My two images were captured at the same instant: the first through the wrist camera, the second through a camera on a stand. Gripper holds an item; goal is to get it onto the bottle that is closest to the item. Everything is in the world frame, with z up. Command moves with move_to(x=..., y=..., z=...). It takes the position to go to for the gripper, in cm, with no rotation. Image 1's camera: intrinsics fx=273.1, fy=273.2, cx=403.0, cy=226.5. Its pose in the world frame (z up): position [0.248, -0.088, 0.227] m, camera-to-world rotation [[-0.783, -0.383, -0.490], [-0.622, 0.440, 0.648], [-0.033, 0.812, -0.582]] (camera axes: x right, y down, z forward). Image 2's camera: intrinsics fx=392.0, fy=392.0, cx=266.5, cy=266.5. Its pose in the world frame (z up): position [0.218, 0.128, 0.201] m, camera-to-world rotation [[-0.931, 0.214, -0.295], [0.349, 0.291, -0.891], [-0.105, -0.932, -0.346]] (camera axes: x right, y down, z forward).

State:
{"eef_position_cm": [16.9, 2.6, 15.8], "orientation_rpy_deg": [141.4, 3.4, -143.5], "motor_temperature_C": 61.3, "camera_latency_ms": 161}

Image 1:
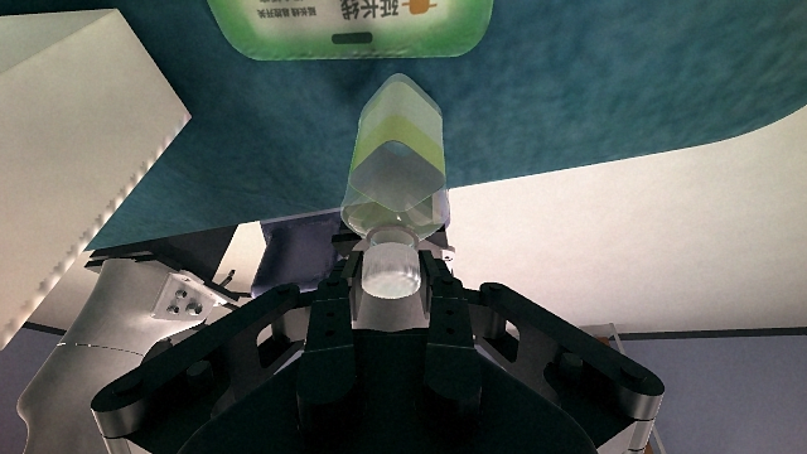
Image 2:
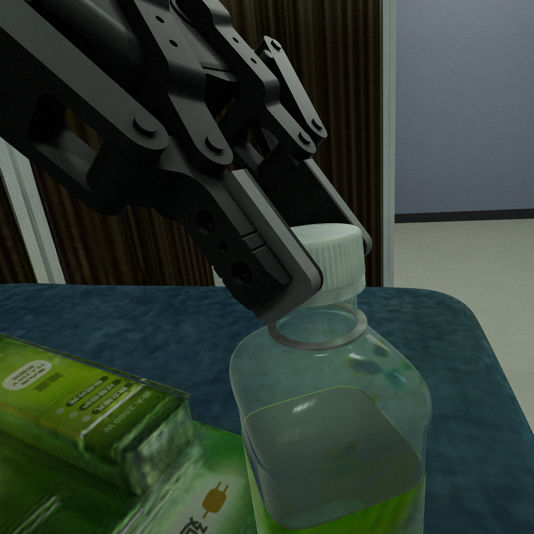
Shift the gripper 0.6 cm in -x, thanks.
move_to(x=16.3, y=2.6, z=15.8)
